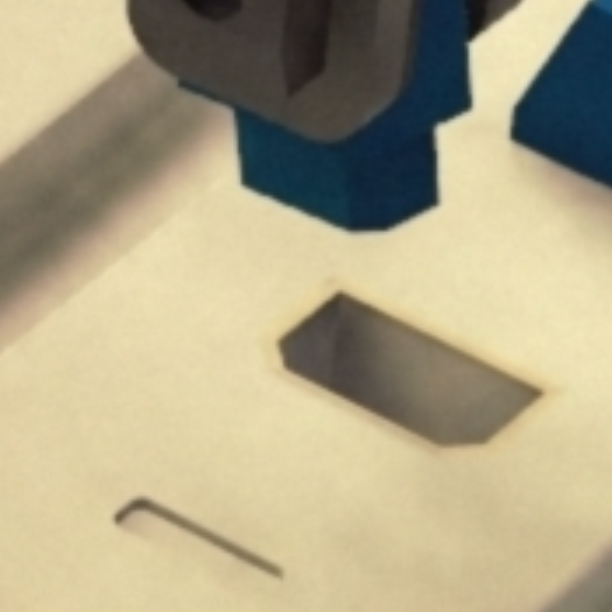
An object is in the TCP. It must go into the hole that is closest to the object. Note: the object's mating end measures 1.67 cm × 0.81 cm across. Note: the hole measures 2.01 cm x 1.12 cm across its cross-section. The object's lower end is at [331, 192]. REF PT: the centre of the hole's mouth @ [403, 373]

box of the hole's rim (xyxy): [280, 293, 542, 444]
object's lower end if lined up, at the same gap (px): [428, 178]
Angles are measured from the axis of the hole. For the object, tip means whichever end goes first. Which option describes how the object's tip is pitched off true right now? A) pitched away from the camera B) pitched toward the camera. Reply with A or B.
B
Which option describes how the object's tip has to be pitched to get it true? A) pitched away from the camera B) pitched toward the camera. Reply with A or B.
A
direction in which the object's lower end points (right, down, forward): [0.05, 0.86, 0.51]
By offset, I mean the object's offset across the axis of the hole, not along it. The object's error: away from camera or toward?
Toward the camera.
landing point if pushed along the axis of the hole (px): [309, 387]
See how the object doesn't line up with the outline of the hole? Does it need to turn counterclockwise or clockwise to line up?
counterclockwise
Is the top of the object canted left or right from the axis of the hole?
left
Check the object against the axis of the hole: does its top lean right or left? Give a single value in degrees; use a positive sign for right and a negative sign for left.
-10
